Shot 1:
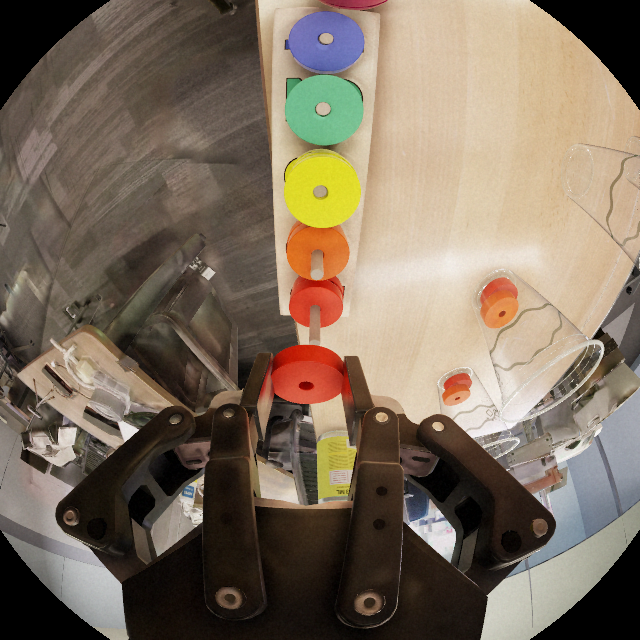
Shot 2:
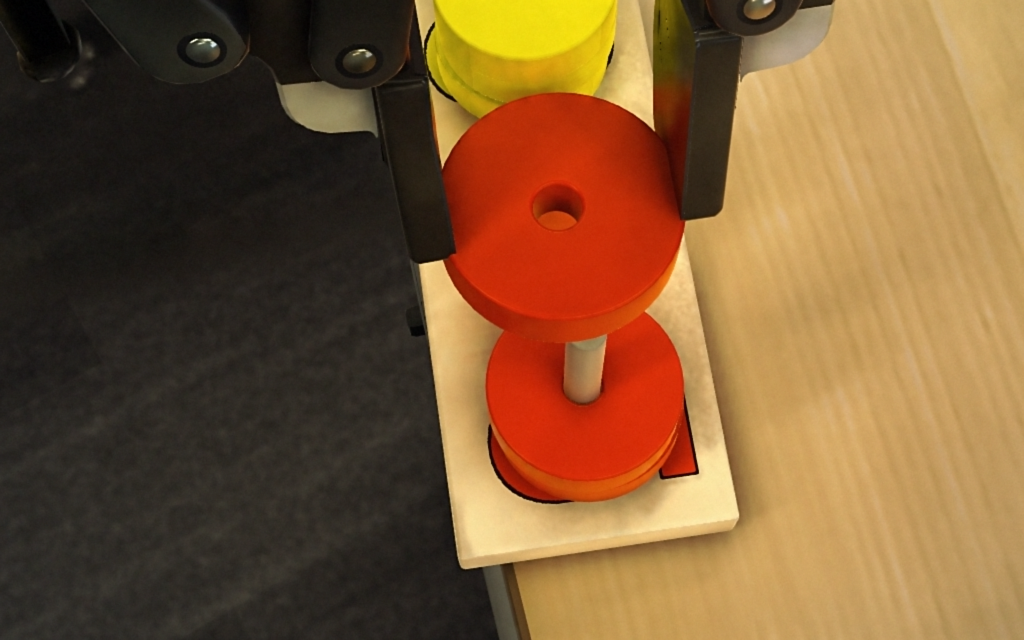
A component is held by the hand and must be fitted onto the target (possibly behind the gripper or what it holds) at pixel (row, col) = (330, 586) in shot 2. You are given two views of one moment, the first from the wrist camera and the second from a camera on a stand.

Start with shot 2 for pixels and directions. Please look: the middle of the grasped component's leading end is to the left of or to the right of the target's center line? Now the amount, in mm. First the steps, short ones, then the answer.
Leading end at (559, 230), target at (586, 330)
Gap along the axis ≈ 24.5 mm
Pushed straight on, it lands at (557, 286)
Its miss has a component of 32.3 px to the left
Scale that way ≈ 6.0 px/mm
Offset = 32.3 / 6.0 = 5.4 mm
So: 5.4 mm left
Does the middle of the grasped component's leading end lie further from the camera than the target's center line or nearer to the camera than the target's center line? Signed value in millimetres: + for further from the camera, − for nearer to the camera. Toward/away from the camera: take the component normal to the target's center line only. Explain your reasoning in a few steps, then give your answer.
Shot 2: leading end at (559, 230), target at (586, 330)
Shot 1: leading end at (307, 368), target at (314, 343)
Let g be the gap along the axis, d the offset away from shot 2's camera, and s the offset to the right in shot 2
s ≈ -5.4 mm
In shot 2 it looks 14.8 mm out along the axis: 0.33 g + 0.94 d + 0.03 s = 14.8
In shot 1 it looks 12.6 mm out along the axis: 0.74 g - 0.65 d + 0.16 s = 12.6
Solving: g = 24.6 mm, d = 7.3 mm
So: +7.3
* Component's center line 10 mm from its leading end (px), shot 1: (307, 385)
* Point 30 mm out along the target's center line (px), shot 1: (314, 386)
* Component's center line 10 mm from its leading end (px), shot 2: (560, 202)
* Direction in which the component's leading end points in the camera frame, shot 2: [0.01, 0.35, 0.94]
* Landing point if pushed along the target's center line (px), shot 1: (308, 333)
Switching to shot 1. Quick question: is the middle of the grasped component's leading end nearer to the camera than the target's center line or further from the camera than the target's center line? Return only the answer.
Nearer
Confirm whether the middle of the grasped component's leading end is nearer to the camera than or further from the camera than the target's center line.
Nearer
